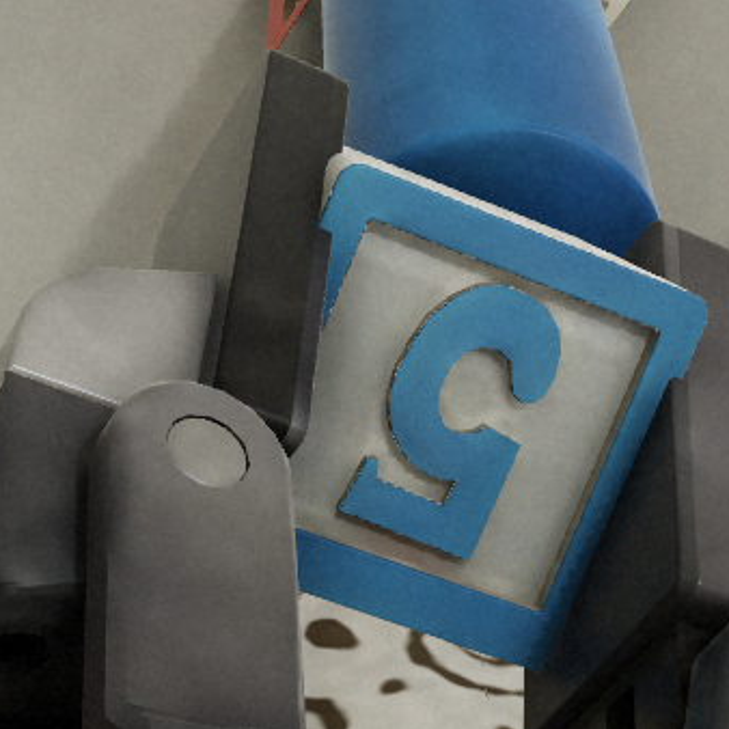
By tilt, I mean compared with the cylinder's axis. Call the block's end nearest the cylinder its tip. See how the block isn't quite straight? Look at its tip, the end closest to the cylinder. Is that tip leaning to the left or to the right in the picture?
Left

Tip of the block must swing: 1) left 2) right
2

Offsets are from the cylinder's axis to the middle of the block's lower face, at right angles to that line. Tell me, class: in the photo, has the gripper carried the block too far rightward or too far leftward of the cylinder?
It has carried it too far leftward.

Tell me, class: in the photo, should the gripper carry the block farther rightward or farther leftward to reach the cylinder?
It should carry it farther rightward.

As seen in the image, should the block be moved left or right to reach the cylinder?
Right

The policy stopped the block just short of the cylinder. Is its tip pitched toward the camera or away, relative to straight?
Its tip is pitched away from the camera.
